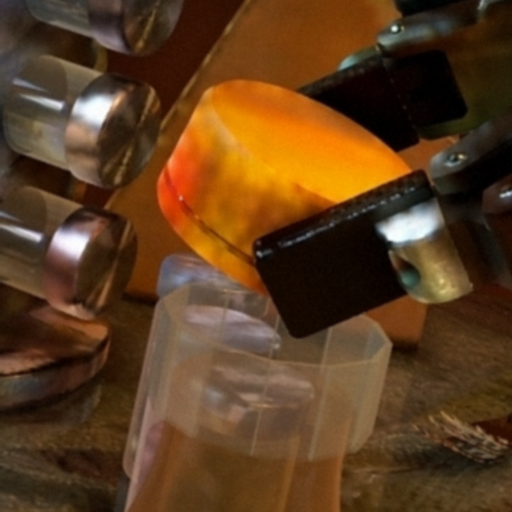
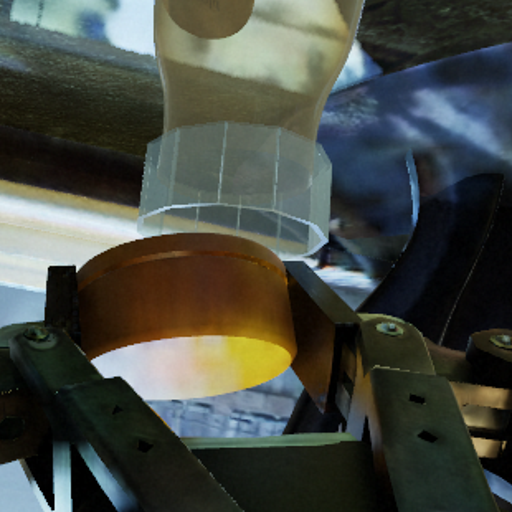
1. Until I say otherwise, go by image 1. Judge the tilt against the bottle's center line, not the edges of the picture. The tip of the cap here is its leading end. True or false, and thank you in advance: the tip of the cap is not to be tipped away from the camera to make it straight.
True

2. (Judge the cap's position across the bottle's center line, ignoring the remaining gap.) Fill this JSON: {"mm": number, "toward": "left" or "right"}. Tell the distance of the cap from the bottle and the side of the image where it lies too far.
{"mm": 5.3, "toward": "left"}

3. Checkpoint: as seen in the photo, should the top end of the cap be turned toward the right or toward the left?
left

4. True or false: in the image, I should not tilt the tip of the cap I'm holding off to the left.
True

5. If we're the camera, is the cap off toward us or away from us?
away from us

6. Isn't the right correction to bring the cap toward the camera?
Yes
